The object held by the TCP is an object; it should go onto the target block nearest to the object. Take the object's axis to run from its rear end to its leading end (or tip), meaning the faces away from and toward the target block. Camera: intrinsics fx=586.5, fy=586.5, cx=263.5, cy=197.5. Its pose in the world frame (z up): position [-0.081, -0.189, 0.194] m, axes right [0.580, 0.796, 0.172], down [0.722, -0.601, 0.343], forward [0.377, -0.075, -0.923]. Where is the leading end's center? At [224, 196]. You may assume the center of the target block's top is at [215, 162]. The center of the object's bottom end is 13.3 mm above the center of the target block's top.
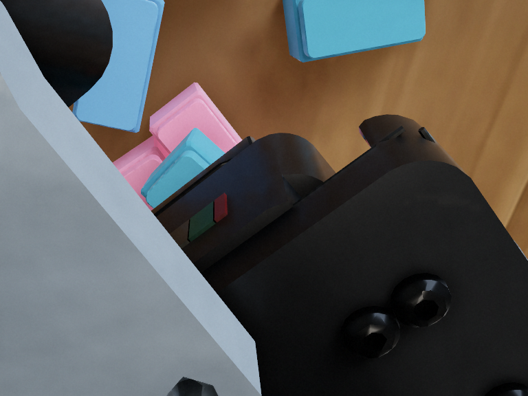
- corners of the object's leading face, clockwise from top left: [195, 125], [297, 218], [250, 262], [149, 175]
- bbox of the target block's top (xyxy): [152, 97, 273, 223]
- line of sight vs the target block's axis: 18°
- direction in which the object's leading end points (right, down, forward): [0.01, -0.33, 0.94]
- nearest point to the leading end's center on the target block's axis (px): [219, 176]
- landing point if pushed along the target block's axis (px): [219, 182]
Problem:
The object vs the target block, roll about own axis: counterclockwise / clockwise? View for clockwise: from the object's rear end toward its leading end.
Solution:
counterclockwise
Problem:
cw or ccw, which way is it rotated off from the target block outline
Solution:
ccw
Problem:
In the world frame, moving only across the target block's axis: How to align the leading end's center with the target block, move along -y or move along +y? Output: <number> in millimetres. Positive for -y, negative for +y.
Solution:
-2.8
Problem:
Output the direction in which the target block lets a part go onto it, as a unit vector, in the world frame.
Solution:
[0.00, 0.00, -1.00]
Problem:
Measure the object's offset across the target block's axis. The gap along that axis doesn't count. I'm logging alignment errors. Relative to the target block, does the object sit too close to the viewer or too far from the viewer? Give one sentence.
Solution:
It sits too far from the viewer.
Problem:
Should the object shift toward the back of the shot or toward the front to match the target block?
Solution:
Toward the front
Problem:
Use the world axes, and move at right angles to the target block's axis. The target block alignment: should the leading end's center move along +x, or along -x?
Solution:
-x
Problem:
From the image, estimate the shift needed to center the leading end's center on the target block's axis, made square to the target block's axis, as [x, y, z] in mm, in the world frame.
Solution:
[-5.9, 2.8, 0.0]
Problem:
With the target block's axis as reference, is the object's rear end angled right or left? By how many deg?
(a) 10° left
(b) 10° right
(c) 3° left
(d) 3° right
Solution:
a
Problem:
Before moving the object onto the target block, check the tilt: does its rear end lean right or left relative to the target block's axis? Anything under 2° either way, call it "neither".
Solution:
left
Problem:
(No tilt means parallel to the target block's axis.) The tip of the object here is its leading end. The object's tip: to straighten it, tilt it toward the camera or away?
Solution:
Toward, by 4°.
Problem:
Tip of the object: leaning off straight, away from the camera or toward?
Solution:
Away
